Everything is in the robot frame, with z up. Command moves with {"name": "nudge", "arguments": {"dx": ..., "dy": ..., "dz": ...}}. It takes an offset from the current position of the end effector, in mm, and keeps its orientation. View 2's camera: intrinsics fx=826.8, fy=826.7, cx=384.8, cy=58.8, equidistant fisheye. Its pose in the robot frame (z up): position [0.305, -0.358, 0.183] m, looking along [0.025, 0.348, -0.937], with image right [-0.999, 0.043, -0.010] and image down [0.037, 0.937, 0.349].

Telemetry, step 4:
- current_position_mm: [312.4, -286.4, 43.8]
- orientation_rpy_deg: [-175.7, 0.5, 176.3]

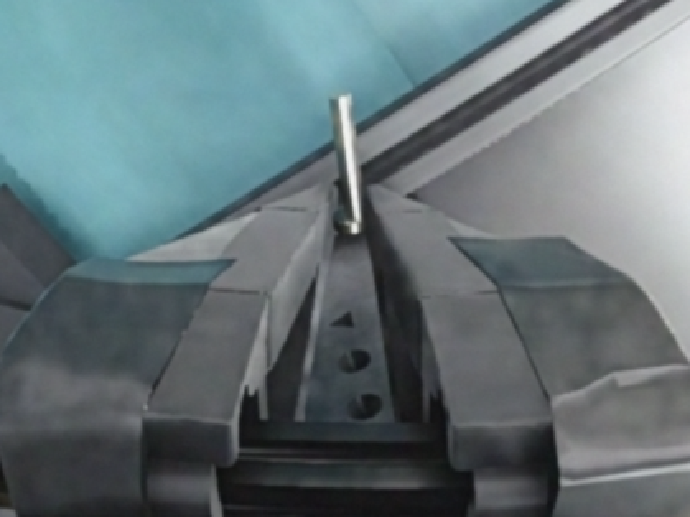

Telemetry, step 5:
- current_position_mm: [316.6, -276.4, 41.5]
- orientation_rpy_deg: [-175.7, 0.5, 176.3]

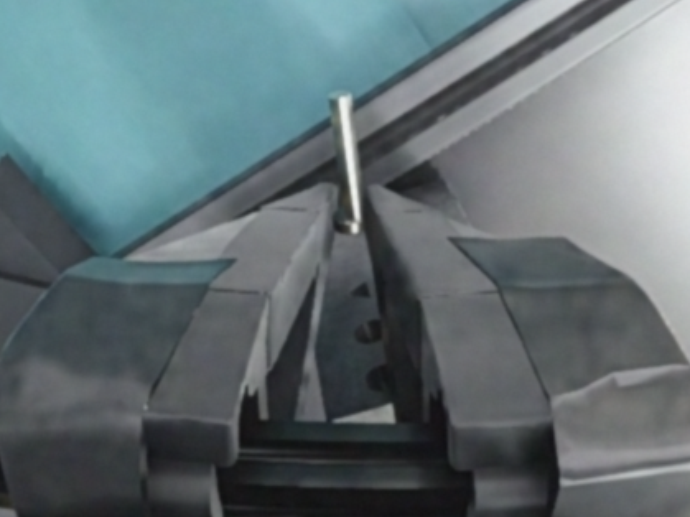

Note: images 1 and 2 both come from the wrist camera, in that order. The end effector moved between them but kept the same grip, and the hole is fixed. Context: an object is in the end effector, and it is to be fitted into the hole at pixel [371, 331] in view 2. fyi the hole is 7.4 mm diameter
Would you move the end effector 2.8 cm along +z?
{"name": "nudge", "arguments": {"dx": 0.0, "dy": 0.0, "dz": 28.0}}
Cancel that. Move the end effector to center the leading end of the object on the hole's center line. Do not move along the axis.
{"name": "nudge", "arguments": {"dx": 1.3, "dy": 0.3, "dz": 6.5}}
